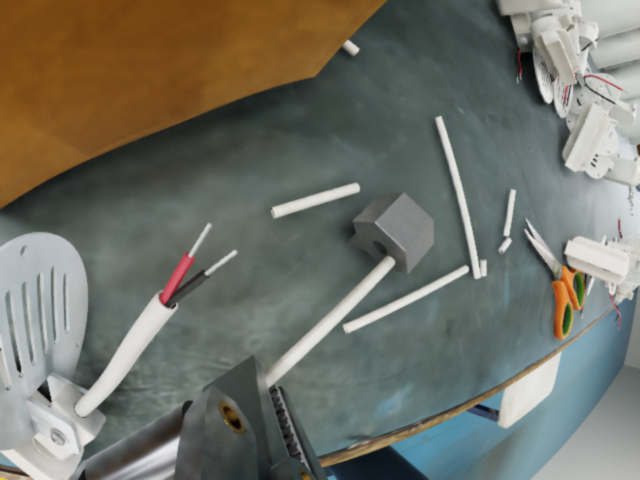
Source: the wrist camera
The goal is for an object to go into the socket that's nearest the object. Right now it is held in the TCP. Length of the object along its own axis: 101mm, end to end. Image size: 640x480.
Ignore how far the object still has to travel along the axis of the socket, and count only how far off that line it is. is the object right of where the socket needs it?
yes
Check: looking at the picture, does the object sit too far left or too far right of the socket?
Too far right
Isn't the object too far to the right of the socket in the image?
Yes
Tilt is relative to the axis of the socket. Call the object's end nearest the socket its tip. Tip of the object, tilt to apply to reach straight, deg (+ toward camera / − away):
11°
